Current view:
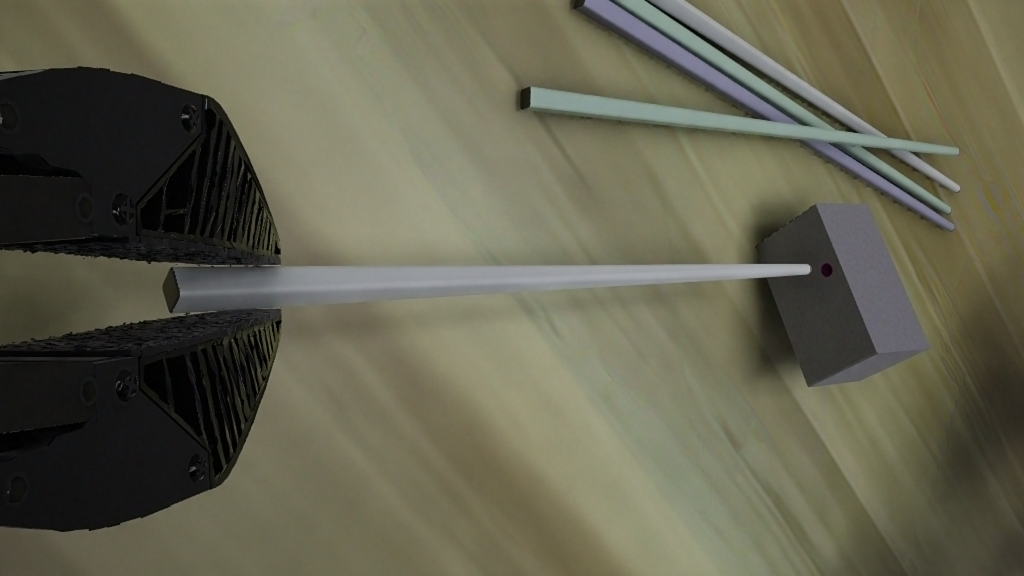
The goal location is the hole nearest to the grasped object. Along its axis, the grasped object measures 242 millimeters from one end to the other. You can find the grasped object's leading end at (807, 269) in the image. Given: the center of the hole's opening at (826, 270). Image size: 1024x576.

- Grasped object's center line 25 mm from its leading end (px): (769, 270)
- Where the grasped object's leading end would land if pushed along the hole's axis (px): (837, 268)
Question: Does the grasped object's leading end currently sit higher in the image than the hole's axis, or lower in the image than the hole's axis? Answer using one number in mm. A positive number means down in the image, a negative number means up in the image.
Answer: -0.6
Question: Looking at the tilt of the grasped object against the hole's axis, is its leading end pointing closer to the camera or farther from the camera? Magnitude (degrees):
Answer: 11 deg farther
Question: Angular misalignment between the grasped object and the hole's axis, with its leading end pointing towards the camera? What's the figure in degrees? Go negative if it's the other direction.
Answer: -11
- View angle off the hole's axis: 40 deg
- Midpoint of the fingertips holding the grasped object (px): (261, 287)
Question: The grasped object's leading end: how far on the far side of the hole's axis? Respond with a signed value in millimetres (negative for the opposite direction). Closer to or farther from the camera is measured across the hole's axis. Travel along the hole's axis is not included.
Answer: -5.4
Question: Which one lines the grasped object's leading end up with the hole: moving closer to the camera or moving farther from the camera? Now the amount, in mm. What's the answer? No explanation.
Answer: 5.4 mm farther
